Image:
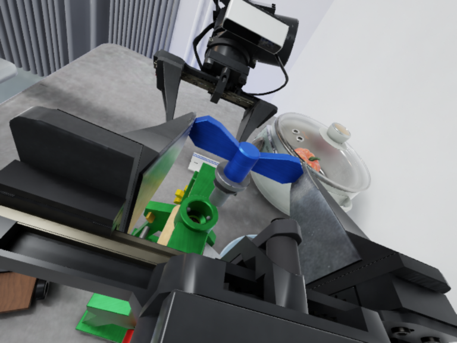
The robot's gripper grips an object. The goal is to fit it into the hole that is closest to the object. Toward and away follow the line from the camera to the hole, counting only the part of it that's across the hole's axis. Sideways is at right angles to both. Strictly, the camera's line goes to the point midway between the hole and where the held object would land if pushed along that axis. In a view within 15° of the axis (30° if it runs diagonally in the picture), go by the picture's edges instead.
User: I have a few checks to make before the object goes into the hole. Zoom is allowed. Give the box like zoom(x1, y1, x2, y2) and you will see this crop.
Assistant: zoom(160, 160, 260, 260)
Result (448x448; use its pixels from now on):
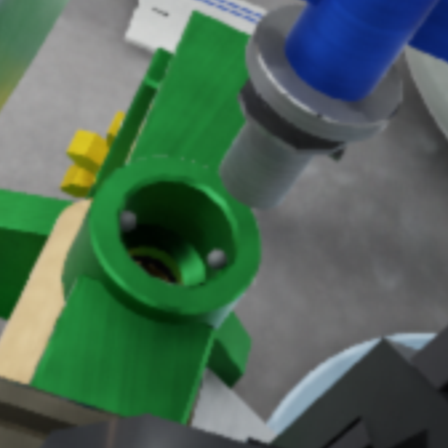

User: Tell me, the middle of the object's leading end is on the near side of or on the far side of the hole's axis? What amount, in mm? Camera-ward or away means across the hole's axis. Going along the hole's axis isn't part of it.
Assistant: 7.1 mm to the far side

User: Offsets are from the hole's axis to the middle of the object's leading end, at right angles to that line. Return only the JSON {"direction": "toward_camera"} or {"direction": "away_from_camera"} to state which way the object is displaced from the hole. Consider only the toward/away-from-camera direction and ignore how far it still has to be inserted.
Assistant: {"direction": "away_from_camera"}

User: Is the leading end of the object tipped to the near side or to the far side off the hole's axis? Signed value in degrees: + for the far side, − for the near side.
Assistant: -3.8
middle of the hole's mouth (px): (179, 228)
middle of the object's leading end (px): (249, 184)
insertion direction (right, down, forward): [-0.41, 0.64, 0.66]
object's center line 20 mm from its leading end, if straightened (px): (298, 112)
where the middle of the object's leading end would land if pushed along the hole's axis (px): (226, 218)
